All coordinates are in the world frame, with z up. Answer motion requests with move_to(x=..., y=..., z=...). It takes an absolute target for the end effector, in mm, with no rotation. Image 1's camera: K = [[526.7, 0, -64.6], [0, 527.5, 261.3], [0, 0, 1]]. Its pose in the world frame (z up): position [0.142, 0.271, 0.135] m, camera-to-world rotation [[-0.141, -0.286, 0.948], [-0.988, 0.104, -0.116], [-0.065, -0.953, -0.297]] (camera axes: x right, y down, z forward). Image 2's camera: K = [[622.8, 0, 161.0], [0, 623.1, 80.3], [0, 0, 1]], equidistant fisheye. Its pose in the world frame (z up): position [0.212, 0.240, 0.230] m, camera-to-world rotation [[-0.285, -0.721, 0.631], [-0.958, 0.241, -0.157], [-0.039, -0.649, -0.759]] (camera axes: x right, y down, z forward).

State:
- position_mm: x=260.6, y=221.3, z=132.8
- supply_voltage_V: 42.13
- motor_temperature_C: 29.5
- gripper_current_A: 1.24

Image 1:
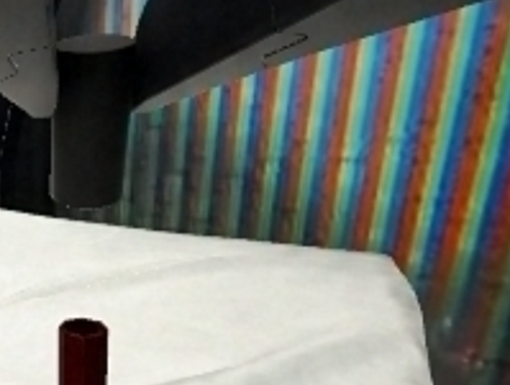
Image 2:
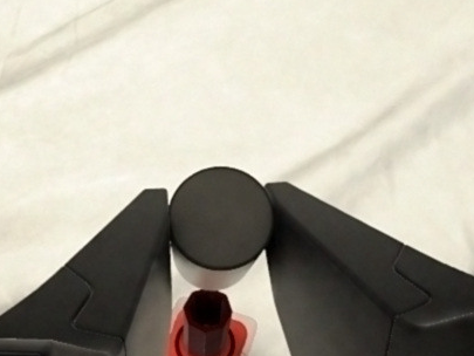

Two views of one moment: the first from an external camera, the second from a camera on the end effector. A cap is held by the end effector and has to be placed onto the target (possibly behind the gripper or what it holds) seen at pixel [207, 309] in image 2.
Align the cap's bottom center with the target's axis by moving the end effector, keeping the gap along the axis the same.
move_to(x=260.1, y=221.7, z=132.8)
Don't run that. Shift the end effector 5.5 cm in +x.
move_to(x=315.6, y=221.3, z=132.8)
